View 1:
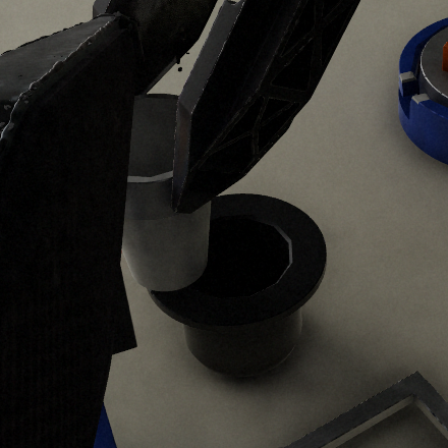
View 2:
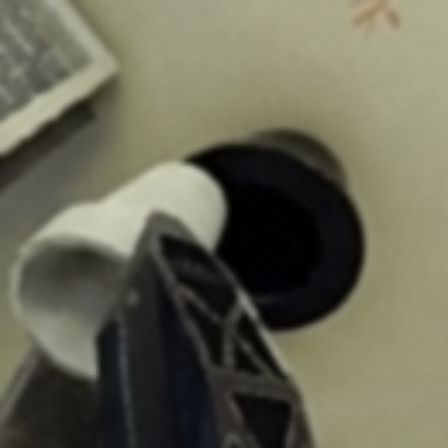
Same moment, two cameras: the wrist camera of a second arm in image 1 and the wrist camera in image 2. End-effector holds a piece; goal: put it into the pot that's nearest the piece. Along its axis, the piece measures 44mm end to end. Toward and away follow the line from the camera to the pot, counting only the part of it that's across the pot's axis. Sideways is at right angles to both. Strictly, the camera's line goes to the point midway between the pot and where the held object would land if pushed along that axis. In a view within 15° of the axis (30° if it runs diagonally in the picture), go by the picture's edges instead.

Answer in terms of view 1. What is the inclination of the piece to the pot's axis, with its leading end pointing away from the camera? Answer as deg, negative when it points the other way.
1

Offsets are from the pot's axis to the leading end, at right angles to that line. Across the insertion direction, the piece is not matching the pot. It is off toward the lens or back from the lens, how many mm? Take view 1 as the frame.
Toward the lens, 6 mm.

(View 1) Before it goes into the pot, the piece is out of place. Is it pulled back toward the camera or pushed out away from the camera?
Pulled back

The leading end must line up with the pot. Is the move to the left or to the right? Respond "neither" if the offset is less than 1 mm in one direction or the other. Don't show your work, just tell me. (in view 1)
right

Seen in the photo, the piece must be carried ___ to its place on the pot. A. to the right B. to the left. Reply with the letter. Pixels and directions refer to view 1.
A

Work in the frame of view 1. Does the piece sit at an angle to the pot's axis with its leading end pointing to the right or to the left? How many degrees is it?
0°

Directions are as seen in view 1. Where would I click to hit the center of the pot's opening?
x=234, y=254

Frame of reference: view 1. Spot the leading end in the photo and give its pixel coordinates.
x=169, y=263

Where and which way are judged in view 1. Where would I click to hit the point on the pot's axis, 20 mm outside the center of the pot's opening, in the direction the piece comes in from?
x=228, y=201

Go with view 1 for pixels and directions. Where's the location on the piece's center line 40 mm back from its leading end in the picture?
x=150, y=148

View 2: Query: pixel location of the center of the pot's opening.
x=253, y=244

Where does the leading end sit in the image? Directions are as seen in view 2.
x=181, y=204

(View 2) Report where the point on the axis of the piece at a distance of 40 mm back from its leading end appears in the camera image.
x=100, y=303

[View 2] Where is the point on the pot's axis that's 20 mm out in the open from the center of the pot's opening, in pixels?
x=227, y=291

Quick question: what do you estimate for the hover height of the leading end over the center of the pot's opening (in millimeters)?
7 mm

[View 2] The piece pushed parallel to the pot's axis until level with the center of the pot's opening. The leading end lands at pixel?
x=192, y=190

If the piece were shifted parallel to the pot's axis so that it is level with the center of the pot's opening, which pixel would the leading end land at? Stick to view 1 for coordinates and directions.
x=172, y=281

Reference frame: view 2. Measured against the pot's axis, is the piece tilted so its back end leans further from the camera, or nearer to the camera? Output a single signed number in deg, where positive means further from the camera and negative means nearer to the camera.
1

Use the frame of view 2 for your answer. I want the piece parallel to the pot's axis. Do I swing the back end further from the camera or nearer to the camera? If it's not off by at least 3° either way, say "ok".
ok
